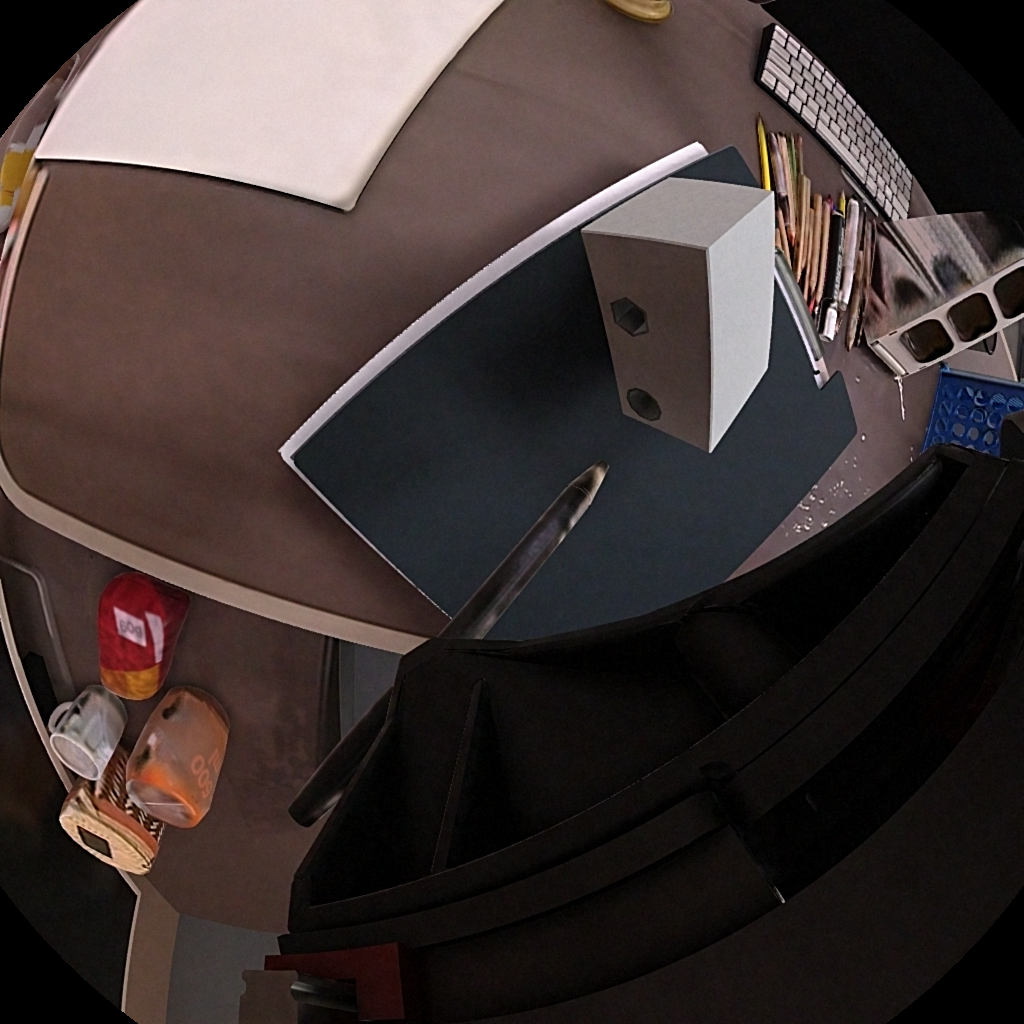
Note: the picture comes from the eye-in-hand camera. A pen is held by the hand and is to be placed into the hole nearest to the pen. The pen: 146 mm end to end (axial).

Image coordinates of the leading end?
(604, 463)
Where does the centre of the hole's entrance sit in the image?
(643, 404)
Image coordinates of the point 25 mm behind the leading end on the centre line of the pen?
(566, 510)
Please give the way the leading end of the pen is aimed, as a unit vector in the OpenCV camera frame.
[0.60, -0.65, 0.46]
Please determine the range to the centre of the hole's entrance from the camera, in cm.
17.0 cm
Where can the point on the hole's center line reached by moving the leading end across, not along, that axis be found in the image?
(597, 457)
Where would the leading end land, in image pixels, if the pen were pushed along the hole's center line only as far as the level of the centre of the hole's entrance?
(650, 410)
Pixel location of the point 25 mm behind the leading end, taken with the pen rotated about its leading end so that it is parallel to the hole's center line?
(559, 515)
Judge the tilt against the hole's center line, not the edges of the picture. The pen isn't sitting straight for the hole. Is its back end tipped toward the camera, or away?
Toward
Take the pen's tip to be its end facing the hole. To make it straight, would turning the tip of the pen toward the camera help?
Yes
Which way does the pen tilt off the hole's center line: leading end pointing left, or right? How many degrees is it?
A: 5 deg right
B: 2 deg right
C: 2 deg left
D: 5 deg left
C
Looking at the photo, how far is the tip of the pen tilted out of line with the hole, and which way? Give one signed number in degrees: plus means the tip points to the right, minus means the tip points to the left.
-2°
